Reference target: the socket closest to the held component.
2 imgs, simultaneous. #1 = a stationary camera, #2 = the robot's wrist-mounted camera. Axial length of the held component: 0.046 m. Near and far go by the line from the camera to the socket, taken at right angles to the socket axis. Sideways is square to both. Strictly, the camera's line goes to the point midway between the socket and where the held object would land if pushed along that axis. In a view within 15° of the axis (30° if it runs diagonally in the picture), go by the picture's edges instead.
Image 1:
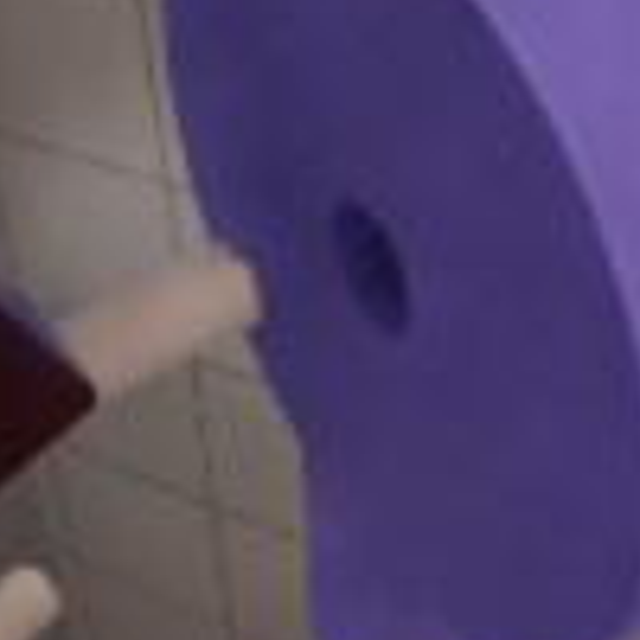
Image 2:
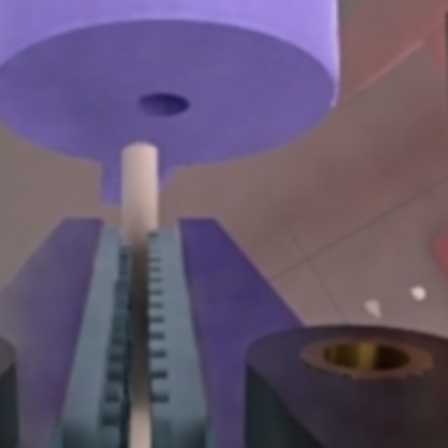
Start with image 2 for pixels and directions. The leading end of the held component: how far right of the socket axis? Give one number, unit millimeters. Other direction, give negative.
-2.6
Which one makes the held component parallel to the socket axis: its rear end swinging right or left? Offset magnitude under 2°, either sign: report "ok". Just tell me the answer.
ok
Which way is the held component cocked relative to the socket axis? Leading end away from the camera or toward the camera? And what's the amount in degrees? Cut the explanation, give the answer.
toward, 5.5°
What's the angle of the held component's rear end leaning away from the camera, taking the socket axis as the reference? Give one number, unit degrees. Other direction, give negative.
+5.5
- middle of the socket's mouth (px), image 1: (369, 268)
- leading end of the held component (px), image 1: (245, 280)
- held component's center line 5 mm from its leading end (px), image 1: (150, 328)
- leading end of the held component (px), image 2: (139, 146)
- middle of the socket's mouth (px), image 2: (161, 105)
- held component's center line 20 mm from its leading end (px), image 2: (140, 311)
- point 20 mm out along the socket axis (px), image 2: (162, 266)
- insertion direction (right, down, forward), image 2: [-0.01, -0.99, 0.13]
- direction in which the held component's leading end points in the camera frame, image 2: [-0.01, -1.00, 0.04]
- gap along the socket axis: 5.1 mm
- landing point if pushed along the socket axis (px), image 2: (139, 105)
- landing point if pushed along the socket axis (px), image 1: (339, 238)
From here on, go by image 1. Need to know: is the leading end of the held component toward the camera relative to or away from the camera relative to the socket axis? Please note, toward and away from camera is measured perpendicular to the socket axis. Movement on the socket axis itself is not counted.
away
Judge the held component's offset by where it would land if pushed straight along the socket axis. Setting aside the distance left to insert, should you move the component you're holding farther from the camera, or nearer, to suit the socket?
Nearer
